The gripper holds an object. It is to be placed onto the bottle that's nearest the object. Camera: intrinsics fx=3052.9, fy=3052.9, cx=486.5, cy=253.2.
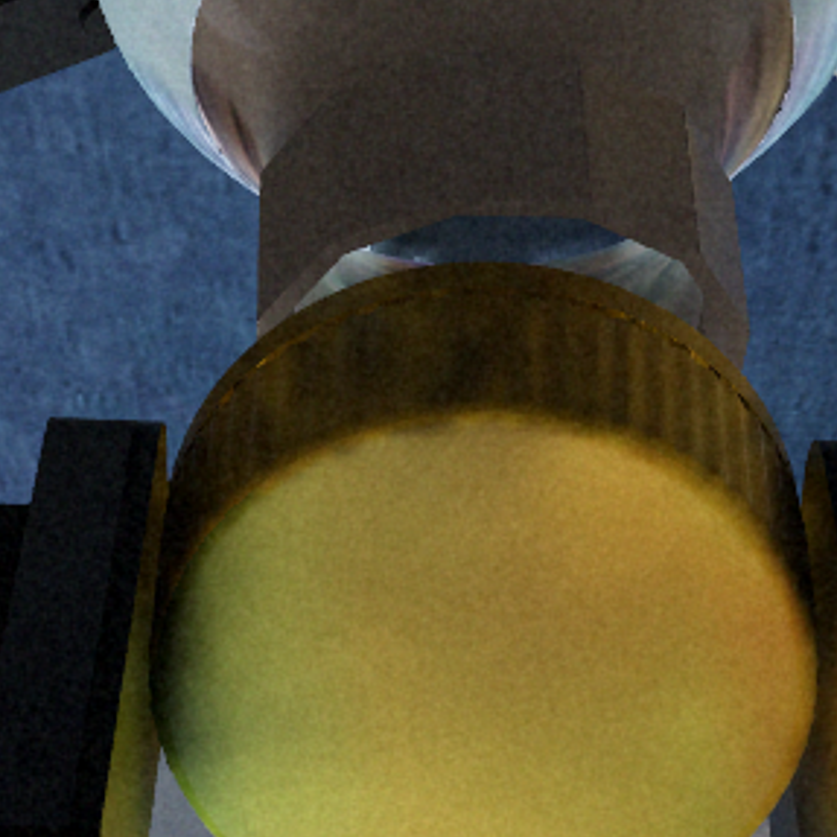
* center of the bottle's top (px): (501, 368)
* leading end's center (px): (482, 535)
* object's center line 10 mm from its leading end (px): (483, 628)
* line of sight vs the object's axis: 33.5 deg
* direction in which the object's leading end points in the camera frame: [-0.01, -0.47, 0.88]
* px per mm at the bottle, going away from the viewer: 9.5

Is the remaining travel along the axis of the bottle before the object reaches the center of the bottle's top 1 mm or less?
no
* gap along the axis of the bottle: 18.2 mm
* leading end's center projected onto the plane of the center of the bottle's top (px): (472, 313)
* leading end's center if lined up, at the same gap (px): (513, 588)

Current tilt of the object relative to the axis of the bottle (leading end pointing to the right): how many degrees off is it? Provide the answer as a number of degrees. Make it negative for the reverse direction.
+1.0

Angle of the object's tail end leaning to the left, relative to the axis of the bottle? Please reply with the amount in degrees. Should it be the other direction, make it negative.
+1.0

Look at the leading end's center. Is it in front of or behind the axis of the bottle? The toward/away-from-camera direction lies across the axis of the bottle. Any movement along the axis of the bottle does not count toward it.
in front

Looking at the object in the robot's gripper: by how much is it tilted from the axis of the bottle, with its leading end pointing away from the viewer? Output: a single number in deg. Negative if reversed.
+19.7

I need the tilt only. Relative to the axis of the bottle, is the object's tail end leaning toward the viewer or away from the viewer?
toward
